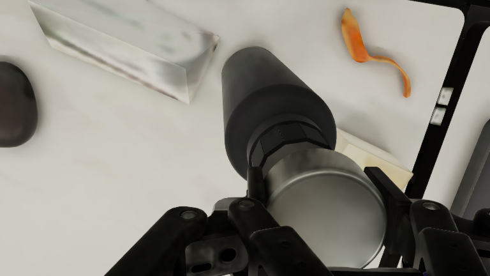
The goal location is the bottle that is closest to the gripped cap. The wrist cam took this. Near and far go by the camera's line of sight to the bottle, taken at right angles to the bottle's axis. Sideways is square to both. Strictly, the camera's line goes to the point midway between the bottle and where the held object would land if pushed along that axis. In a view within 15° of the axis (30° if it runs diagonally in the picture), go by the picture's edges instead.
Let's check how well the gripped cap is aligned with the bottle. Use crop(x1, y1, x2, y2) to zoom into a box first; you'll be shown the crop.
crop(230, 106, 400, 276)
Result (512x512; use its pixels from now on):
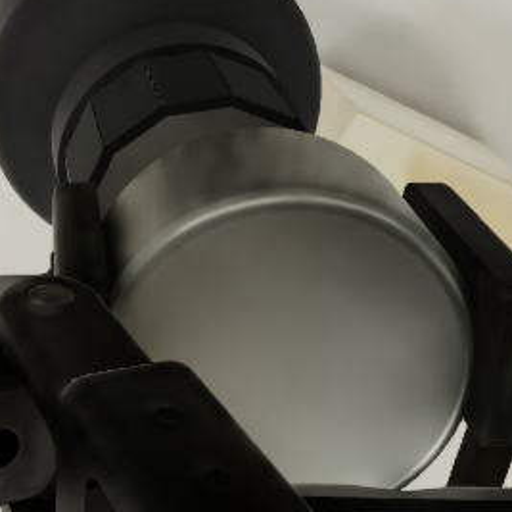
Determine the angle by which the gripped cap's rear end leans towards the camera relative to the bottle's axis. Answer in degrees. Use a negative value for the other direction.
6
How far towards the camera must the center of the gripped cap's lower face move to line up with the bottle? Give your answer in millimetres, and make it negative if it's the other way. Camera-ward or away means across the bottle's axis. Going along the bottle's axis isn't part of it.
2.6
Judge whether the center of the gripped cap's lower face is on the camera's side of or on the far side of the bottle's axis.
Far side
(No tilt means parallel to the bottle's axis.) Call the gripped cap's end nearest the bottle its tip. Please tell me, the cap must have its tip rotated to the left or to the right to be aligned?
To the left.
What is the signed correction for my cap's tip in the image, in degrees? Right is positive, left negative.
-4°
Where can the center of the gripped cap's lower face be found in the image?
(254, 286)
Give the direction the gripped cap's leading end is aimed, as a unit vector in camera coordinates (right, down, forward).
[0.03, -0.29, 0.96]
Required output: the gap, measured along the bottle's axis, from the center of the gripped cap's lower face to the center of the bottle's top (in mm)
18.3
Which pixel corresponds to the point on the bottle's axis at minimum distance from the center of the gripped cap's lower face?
(235, 278)
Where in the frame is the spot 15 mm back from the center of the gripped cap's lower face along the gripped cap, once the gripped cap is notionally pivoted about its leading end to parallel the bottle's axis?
(282, 344)
